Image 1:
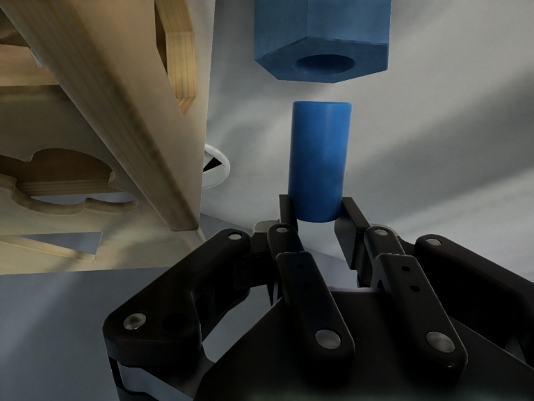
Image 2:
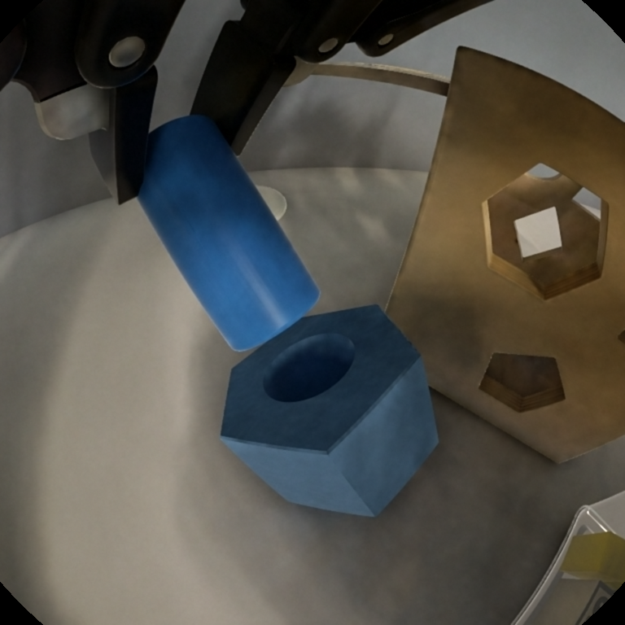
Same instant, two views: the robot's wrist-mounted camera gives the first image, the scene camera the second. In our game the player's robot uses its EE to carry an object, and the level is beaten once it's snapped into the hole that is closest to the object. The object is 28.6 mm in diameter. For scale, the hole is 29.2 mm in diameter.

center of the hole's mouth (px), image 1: [323, 65]
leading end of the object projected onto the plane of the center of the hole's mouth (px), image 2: [301, 364]
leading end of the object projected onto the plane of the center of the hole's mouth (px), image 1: [323, 67]
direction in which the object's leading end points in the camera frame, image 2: [0.51, 0.82, 0.25]
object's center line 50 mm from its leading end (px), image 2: [180, 168]

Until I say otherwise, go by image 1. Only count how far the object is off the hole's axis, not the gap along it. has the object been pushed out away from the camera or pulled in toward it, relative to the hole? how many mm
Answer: pushed out away from the camera, 2.3 mm

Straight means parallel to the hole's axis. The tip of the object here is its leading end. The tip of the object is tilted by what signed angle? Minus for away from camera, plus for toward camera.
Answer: +12°

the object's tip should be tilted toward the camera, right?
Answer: no
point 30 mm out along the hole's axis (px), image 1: [321, 130]
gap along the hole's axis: 15.9 mm

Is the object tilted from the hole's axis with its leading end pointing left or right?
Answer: right

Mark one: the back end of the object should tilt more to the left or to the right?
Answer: right
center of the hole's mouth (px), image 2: [307, 364]
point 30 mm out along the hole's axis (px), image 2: [258, 274]
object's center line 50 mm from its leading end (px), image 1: [314, 200]
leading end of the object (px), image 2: [277, 320]
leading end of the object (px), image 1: [322, 101]

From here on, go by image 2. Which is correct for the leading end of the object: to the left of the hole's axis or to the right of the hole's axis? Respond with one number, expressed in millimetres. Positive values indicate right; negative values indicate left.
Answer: -1.5

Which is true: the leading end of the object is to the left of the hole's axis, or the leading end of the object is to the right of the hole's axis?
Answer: left
